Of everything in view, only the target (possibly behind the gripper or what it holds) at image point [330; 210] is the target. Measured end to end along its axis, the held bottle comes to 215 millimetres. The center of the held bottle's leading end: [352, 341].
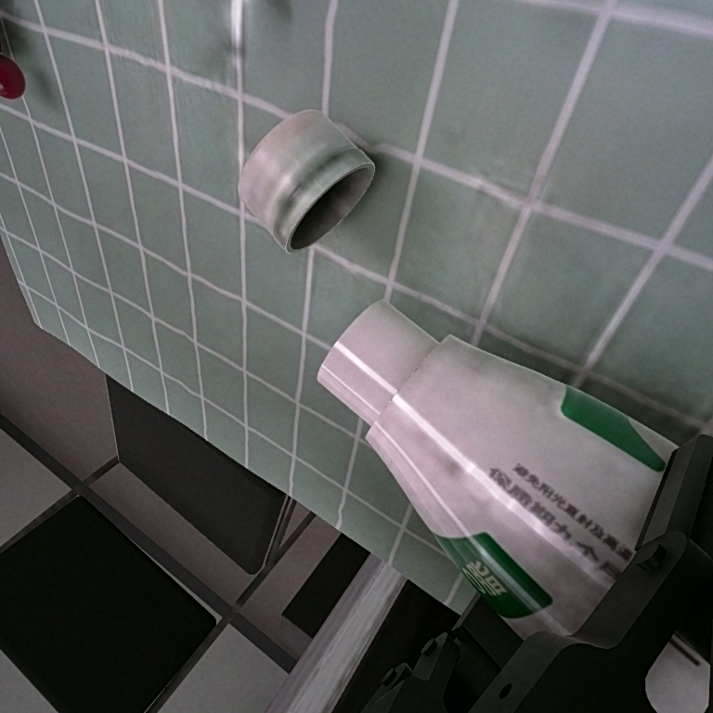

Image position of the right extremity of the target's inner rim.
[370, 171]
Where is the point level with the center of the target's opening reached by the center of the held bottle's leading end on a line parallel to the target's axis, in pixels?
[270, 253]
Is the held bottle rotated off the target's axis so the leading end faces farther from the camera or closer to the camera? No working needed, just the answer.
Farther
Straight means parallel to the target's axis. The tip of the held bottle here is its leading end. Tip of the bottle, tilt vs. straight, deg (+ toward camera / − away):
-9°
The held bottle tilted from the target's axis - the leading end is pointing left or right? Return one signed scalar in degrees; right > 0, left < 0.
-9
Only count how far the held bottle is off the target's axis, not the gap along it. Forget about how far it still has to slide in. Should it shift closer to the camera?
No
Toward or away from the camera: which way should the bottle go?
Away from the camera
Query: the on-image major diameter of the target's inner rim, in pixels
111
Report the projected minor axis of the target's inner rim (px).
30
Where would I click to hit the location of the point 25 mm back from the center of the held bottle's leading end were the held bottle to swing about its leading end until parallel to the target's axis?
[411, 405]
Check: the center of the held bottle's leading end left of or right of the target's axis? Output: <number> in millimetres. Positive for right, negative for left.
-21.8
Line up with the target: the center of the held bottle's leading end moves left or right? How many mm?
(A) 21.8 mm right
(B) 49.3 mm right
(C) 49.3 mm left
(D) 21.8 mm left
A
